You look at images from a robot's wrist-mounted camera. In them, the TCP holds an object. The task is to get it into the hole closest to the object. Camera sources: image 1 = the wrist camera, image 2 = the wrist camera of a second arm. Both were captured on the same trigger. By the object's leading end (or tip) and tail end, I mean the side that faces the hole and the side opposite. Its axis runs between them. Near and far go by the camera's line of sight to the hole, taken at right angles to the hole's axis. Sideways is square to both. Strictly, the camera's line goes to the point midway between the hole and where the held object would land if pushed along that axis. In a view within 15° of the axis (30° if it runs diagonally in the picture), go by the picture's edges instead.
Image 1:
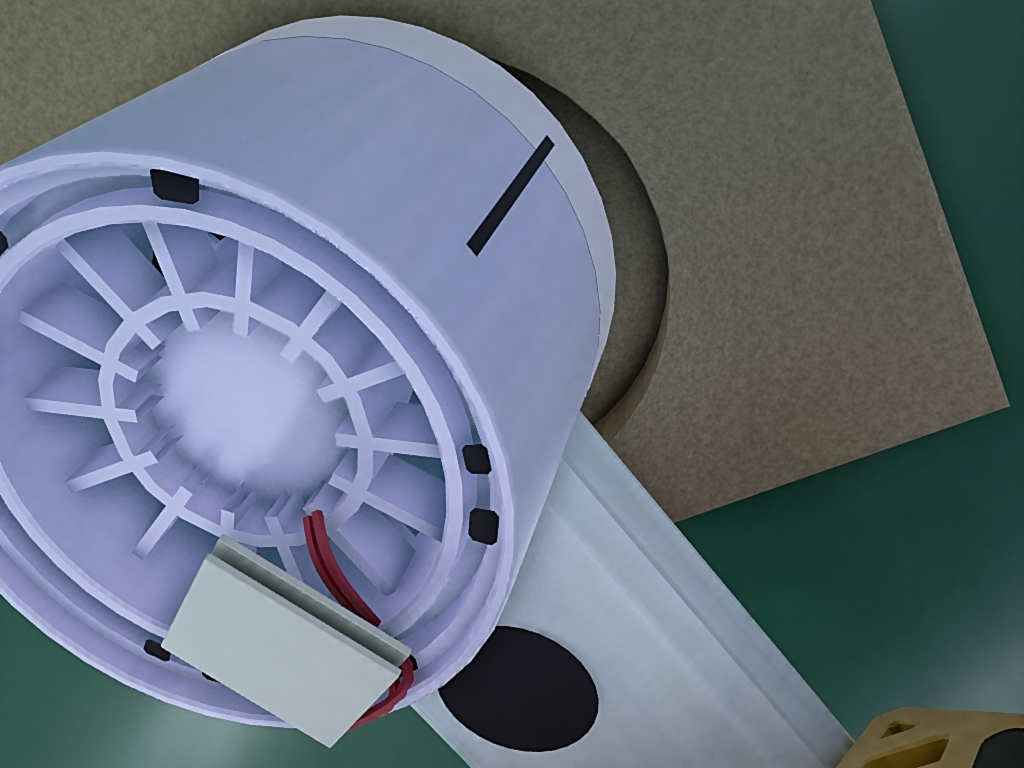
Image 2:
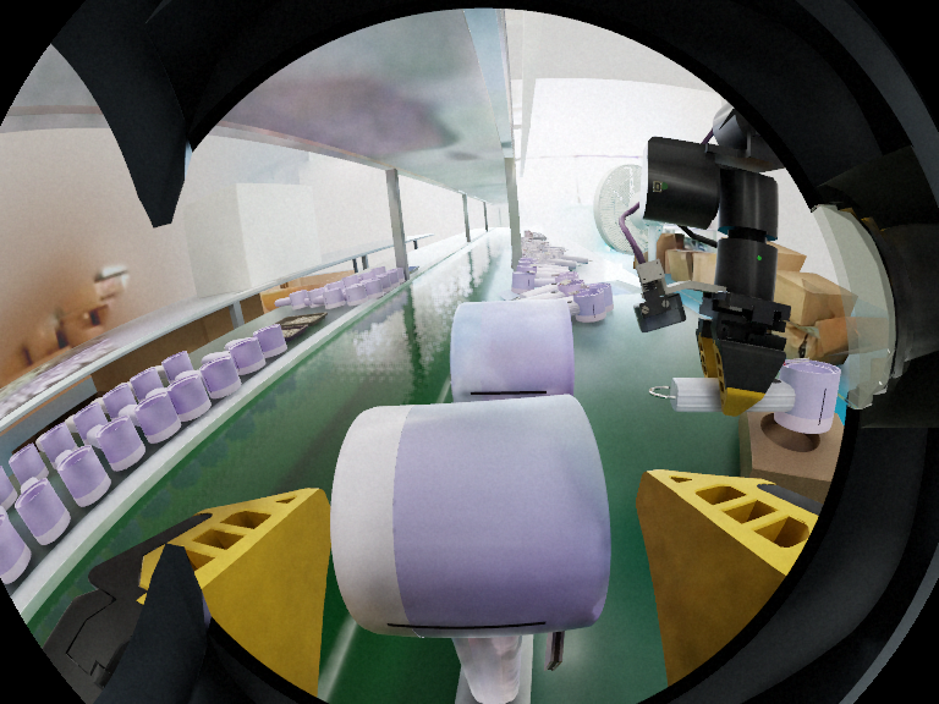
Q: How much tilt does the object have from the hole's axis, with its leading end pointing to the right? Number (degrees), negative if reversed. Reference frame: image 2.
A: 9
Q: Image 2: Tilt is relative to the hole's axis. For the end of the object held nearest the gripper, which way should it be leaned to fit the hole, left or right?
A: right
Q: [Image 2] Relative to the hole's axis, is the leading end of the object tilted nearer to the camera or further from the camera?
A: nearer
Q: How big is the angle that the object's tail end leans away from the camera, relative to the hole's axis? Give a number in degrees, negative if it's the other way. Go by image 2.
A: 8
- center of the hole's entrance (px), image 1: (431, 295)
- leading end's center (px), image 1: (384, 256)
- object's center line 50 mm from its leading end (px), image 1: (207, 457)
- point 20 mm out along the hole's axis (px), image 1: (402, 337)
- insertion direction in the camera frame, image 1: [0.12, -0.35, 0.93]
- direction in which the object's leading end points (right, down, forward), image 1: [0.24, -0.48, 0.84]
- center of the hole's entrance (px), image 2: (790, 431)
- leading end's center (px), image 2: (802, 422)
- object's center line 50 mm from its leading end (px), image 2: (810, 370)
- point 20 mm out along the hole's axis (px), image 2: (796, 412)
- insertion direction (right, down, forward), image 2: [0.09, 0.93, 0.36]
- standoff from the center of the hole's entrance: 11.2 mm
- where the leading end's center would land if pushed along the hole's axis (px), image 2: (798, 432)
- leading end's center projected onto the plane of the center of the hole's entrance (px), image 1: (401, 238)
